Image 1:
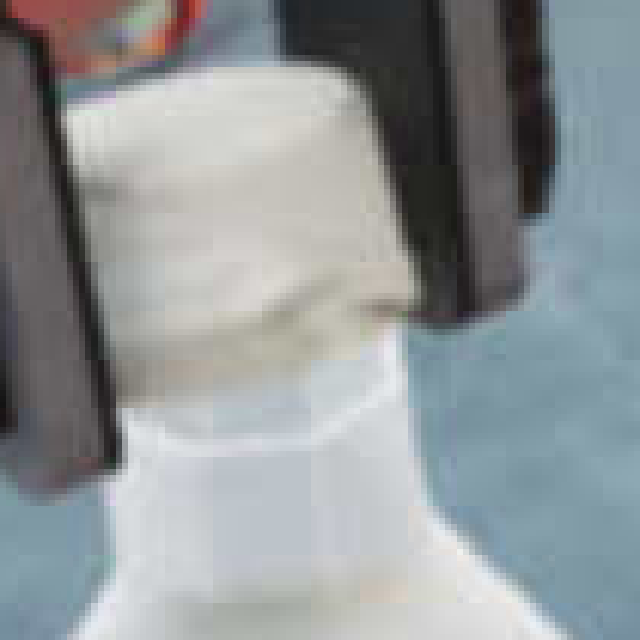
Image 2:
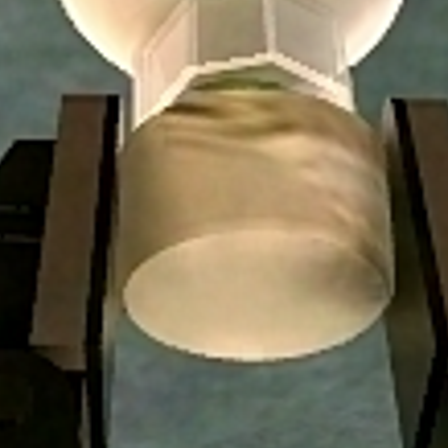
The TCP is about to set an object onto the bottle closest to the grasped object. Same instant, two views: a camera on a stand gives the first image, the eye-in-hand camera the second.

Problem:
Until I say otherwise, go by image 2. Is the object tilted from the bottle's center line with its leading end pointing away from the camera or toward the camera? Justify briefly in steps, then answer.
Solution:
If it were straight, the object would be seen about 45° from end-on
It's seen about 56° from end-on
Its back end leans 56 - 45 = 11° away from the camera, so its leading end points toward the camera
So: toward

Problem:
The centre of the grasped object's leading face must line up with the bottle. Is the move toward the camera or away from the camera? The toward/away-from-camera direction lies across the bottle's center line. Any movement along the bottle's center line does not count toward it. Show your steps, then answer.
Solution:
Image 2: leading end at (252, 171), bottle at (252, 135)
Image 1: leading end at (219, 324), bottle at (246, 369)
Let g be the gap along the axis, d the offset away from image 2's camera, and s the offset to the right in image 2
s ≈ -0.1 mm
In image 2 it looks 4.1 mm out along the axis: 0.69 g + 0.72 d = 4.1
In image 1 it looks -1.5 mm across the axis (right is positive): -0.54 d - 0.84 s = -1.5
Solving: g = 2.9 mm, d = 2.9 mm
So: toward
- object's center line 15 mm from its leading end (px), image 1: (176, 146)
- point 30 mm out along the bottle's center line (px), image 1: (190, 22)
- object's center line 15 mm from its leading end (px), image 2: (255, 284)
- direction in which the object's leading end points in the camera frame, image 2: [-0.01, -0.77, 0.63]
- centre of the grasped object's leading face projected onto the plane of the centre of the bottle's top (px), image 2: (252, 153)
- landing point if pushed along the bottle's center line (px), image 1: (225, 356)

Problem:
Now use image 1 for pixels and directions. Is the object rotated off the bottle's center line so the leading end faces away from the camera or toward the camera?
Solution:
toward
